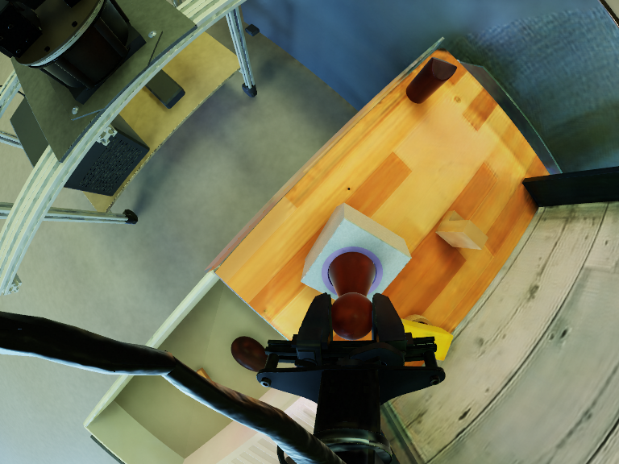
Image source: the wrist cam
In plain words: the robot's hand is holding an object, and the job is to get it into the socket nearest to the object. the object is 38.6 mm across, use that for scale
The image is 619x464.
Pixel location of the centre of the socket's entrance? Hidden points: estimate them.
(352, 274)
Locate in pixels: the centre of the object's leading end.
(352, 271)
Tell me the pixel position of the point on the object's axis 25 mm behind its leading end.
(352, 289)
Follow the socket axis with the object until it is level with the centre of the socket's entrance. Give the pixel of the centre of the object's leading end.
(352, 270)
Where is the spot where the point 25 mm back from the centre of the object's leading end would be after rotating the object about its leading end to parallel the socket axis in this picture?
(352, 289)
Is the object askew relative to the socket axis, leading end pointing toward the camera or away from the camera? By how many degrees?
0.1° away
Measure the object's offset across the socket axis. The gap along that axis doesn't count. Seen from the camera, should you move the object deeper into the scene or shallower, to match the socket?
Deeper
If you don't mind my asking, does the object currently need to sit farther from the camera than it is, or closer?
farther
